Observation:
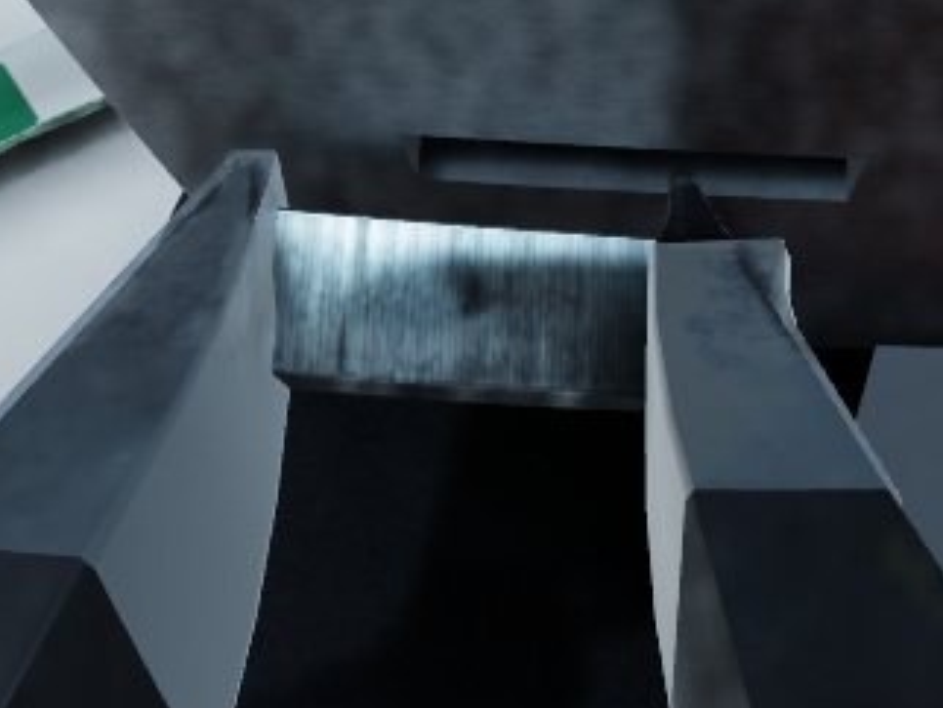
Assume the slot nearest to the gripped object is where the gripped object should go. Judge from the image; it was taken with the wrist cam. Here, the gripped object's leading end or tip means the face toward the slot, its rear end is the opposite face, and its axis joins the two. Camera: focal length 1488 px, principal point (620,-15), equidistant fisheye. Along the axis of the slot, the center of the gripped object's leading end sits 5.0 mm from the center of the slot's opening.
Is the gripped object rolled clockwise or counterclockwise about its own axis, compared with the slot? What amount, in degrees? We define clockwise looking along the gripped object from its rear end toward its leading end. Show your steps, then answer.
Across its leading end, its midline runs from (260,216) to (647,245)
Matched to the slot, that would run from (264,225) to (650,235)
So it's rolled about 9° clockwise
So: 9° clockwise
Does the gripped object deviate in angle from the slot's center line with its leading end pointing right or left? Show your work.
Leading end at (455,232)
10 mm back along its center line: (448,360)
If it were straight, that would be at (443,360)
The difference has a component of 5.4 px right
At about 13.5 px/mm, that's 5.4 / 13.5 = 0.4 mm
Its rear end leans asin(0.4 / 10) = 2° that way, so its leading end points left
So: Left
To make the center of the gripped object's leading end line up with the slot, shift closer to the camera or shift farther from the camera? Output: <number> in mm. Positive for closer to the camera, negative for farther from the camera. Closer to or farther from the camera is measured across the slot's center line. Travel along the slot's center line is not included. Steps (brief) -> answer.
Leading end at (455,232), slot at (632,170)
Gap along the axis ≈ 5.0 mm
Pushed straight in, it lands at (461,169)
Its miss has a component of 12.5 px farther from the camera
Scale that way ≈ 4.09 px/mm
Offset = 12.5 / 4.09 = 3.1 mm
So: +3.1
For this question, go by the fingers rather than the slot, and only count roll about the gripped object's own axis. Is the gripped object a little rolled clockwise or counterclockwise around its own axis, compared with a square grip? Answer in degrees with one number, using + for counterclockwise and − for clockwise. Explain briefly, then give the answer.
Across its leading end, its midline runs from (260,216) to (647,245)
Square in the fingers, that would run from (264,225) to (650,236)
So it's rolled about 9° clockwise
So: -9
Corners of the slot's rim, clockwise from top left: (399,134), (868,159), (847,201), (416,178)
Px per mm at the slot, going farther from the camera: 4.3
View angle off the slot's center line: 72°
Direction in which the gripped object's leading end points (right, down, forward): [0.01, -0.89, 0.45]
